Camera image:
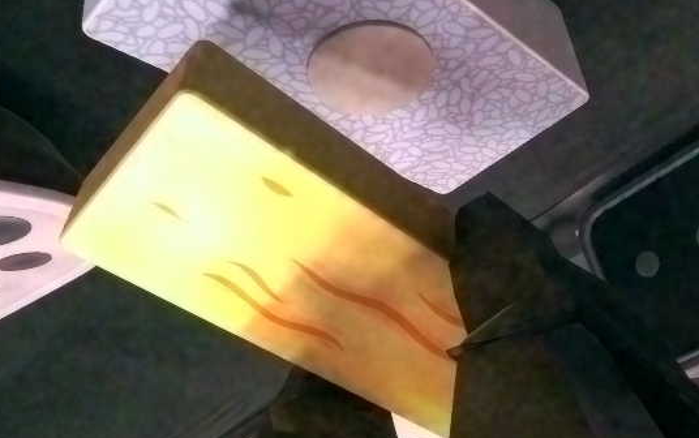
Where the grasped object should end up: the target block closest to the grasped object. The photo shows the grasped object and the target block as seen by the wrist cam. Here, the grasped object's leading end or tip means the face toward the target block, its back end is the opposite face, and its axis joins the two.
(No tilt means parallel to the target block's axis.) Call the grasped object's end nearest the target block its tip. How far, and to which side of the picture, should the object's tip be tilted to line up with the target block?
5° to the left
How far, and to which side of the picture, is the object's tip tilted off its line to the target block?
5° to the right
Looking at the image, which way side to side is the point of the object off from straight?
Right
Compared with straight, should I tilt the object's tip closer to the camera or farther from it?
Closer to the camera.
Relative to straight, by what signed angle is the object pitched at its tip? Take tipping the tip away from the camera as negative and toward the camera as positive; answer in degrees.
-18°
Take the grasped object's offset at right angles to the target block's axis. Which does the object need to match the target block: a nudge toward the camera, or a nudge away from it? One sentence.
It needs a nudge toward the camera.
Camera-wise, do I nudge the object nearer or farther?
nearer
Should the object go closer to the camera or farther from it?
Closer
